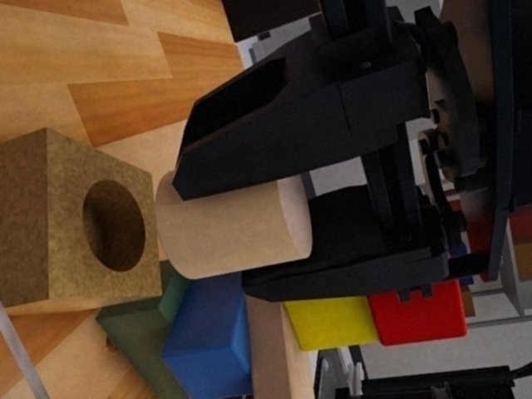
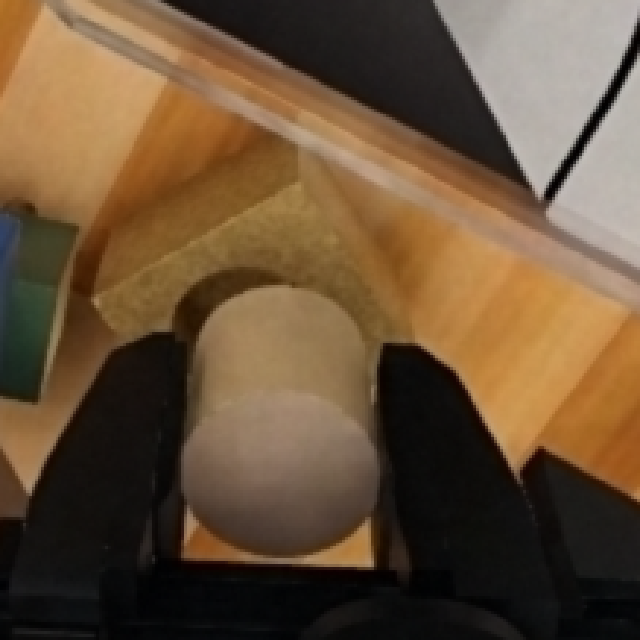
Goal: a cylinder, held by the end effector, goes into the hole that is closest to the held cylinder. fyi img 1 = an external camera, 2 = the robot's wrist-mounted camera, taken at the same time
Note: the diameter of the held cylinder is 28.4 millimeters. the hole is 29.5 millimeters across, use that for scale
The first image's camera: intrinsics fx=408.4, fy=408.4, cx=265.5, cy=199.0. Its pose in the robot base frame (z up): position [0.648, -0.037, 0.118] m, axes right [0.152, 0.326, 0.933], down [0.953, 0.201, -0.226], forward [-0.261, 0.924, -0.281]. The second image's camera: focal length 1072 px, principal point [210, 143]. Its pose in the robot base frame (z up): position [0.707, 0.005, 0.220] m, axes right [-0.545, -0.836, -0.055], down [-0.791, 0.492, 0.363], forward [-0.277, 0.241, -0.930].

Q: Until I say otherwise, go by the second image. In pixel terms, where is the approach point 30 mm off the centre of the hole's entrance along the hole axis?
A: [241, 426]
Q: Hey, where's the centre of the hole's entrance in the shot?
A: [245, 334]
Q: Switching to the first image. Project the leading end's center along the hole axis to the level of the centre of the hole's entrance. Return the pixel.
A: [88, 247]
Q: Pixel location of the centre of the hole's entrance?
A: [117, 225]
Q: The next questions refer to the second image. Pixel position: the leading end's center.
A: [279, 360]
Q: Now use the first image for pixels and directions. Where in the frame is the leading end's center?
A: [185, 224]
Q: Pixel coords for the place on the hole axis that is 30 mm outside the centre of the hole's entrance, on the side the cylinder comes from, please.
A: [201, 203]
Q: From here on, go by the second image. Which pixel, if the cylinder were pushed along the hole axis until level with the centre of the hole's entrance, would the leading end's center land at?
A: [279, 271]
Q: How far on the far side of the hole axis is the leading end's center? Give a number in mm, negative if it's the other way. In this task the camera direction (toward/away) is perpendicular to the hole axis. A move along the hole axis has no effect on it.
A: -14.1
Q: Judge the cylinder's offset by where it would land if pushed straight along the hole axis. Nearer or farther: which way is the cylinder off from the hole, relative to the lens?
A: Nearer
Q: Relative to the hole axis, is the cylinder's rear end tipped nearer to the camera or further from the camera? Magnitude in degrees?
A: 0°
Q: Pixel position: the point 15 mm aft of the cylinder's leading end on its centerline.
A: [279, 414]
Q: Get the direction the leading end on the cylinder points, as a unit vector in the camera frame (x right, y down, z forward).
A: [0.06, -0.37, 0.93]
